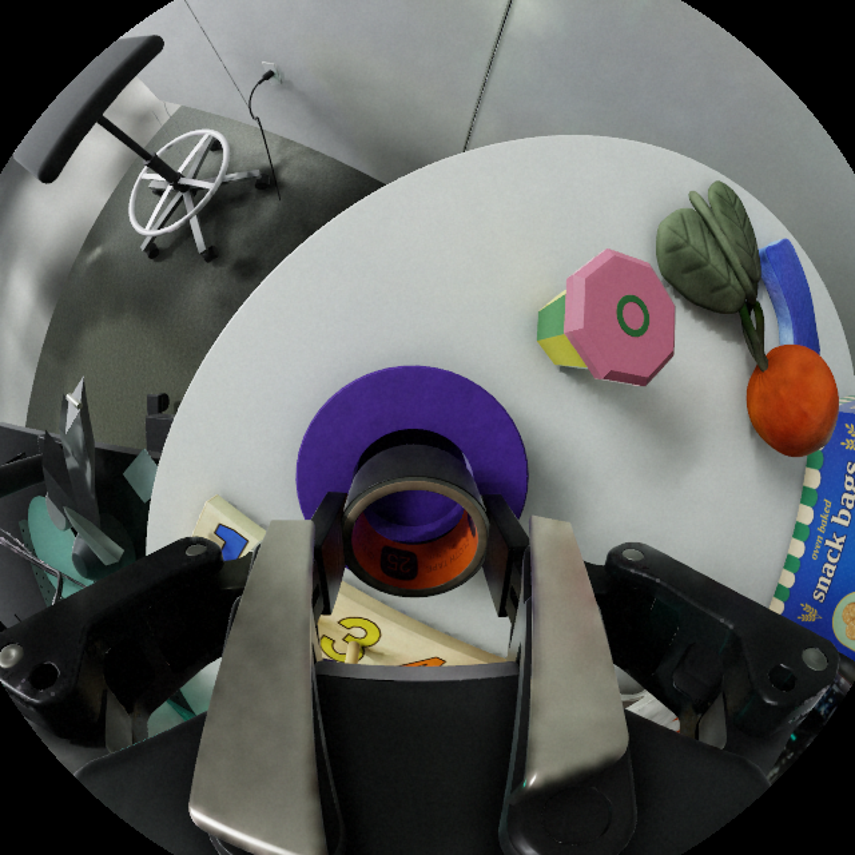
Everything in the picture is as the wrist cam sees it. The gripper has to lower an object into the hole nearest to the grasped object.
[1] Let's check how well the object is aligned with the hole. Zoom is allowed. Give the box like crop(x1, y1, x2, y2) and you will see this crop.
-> crop(320, 360, 540, 580)
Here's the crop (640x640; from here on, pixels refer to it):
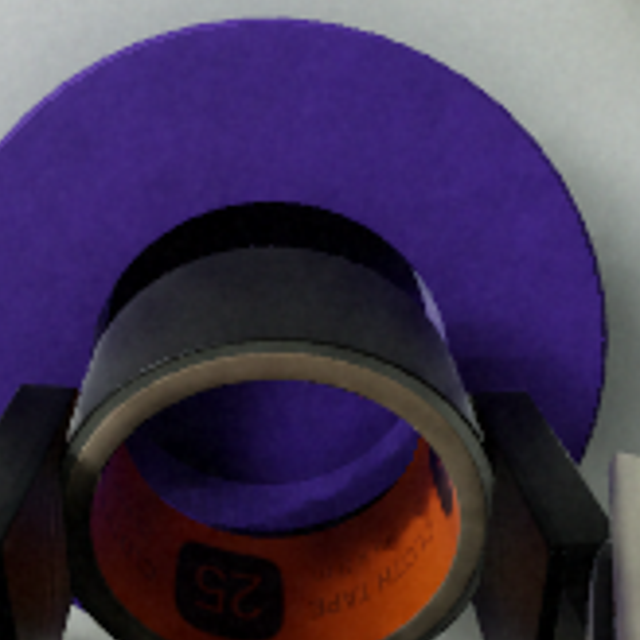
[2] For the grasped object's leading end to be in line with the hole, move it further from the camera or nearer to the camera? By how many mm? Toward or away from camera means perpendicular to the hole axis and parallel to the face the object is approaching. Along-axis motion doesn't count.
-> nearer, 2 mm
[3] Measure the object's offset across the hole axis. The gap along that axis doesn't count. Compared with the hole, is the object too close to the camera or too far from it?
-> Too far
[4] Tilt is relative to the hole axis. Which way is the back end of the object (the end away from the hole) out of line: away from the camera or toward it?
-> Away from the camera
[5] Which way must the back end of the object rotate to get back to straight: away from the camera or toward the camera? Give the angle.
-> Toward the camera, 8°
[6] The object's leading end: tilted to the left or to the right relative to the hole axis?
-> right
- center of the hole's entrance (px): (269, 374)
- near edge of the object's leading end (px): (260, 240)
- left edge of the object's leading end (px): (85, 422)
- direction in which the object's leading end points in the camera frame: [-0.04, -0.29, 0.96]
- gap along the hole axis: 10 mm
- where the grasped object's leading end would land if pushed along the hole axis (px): (270, 391)
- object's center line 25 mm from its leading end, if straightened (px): (277, 504)
